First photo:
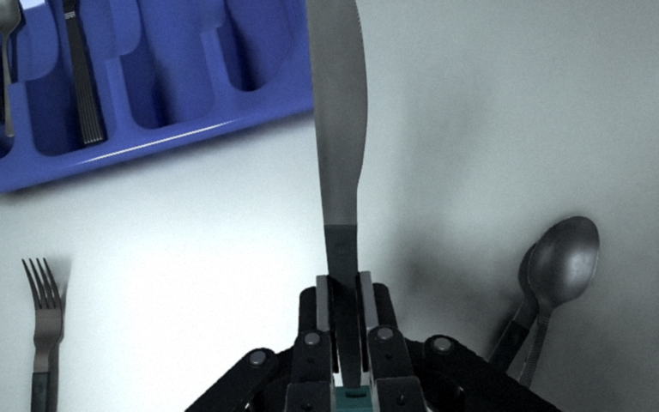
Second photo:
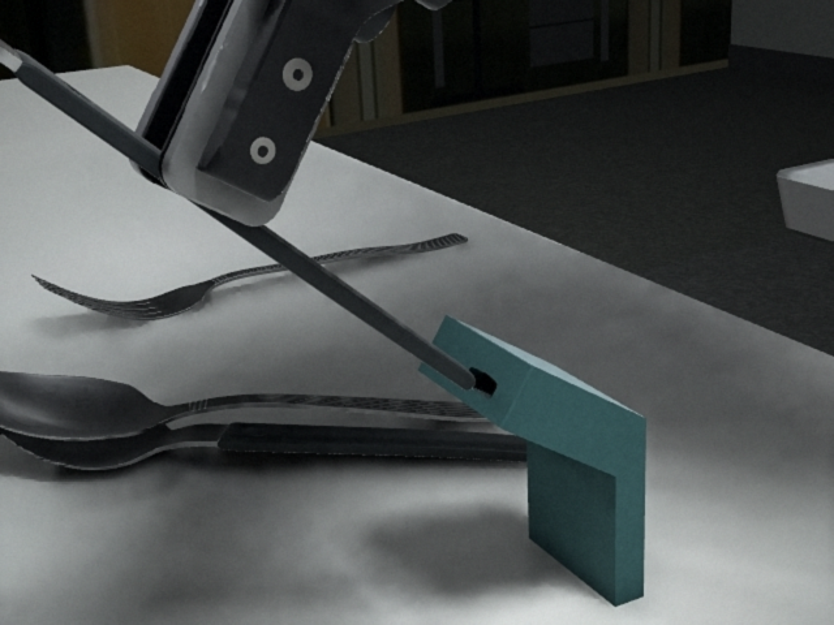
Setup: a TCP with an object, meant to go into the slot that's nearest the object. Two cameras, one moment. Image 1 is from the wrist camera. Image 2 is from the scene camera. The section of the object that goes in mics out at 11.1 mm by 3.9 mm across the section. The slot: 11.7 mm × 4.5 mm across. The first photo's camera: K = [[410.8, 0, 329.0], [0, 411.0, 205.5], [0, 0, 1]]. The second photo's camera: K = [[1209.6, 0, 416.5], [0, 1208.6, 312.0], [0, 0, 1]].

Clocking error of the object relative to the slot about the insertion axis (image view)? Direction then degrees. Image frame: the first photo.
CW 5 deg
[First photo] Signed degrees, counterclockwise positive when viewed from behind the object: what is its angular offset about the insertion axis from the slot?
-5
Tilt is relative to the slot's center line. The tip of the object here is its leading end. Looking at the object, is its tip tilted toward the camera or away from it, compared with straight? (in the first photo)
away
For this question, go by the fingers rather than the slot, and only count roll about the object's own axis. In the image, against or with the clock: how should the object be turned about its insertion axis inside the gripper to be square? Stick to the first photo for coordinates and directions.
against the clock
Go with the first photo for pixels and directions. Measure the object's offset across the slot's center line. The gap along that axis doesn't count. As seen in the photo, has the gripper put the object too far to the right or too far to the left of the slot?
It has put it too far to the left.
